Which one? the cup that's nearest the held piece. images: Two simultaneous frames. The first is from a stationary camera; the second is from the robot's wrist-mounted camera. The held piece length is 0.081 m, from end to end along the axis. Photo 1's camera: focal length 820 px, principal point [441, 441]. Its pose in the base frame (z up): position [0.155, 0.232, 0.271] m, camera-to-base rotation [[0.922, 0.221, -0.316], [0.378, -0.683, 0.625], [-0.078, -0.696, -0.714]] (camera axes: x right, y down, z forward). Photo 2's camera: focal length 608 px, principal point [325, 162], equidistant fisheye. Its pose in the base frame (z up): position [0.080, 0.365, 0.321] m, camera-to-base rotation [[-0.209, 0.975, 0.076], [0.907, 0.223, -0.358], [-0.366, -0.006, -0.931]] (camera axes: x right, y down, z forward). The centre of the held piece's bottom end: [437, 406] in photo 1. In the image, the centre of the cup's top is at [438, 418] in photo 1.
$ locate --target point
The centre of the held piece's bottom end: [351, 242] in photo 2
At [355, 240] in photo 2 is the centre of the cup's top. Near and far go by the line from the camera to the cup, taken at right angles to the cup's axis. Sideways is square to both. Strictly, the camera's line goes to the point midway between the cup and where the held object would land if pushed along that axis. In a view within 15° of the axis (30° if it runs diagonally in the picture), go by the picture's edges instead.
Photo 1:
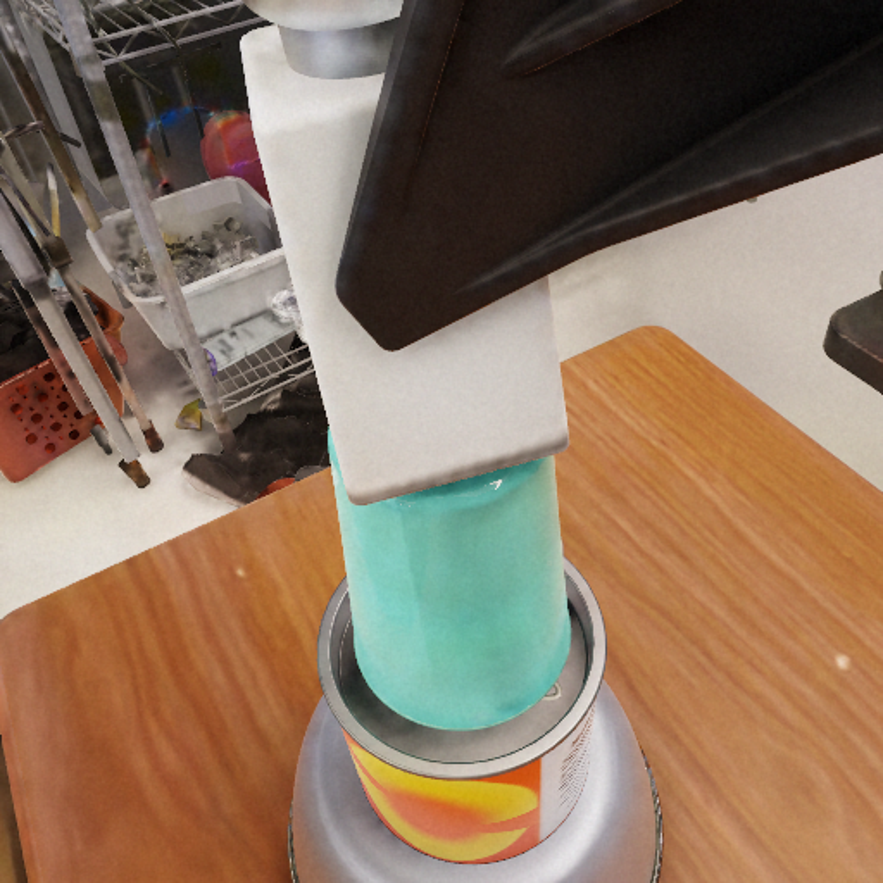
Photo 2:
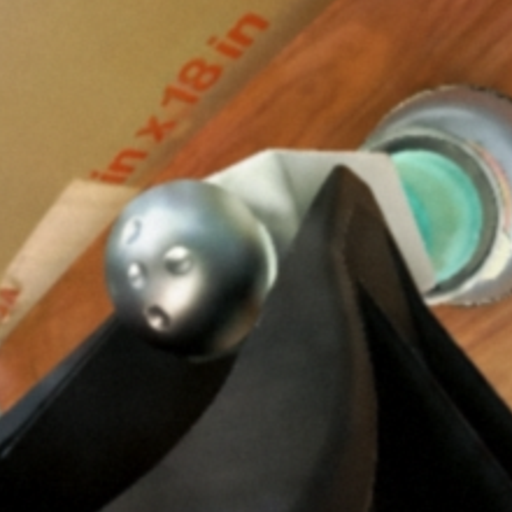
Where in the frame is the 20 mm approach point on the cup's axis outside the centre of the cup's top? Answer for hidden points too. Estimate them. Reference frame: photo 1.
[427, 324]

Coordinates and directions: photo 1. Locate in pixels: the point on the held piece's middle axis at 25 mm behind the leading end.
[413, 283]

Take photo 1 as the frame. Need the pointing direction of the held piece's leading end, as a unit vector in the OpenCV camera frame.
[0.14, 0.68, 0.72]

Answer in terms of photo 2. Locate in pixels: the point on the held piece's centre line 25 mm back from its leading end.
[310, 249]

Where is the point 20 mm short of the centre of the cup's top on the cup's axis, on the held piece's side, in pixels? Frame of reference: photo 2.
[327, 250]

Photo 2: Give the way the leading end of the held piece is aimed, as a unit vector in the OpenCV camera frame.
[0.39, 0.06, 0.92]

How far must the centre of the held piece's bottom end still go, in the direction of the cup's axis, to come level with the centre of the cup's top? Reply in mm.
3.0 mm

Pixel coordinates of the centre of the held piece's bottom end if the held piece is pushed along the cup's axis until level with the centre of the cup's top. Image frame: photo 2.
[355, 241]

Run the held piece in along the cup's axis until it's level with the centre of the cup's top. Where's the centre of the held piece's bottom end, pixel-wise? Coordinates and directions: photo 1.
[439, 419]

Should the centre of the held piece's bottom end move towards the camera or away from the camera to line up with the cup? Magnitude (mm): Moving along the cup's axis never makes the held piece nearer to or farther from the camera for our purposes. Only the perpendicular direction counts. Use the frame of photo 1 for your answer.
0.1 mm away

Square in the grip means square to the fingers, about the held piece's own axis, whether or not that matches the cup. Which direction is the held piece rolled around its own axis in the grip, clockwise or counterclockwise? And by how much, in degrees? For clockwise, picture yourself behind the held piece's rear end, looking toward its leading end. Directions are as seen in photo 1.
1° clockwise

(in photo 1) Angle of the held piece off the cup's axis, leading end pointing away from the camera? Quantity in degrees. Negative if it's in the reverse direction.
1

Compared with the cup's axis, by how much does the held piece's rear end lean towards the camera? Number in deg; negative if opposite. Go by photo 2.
0
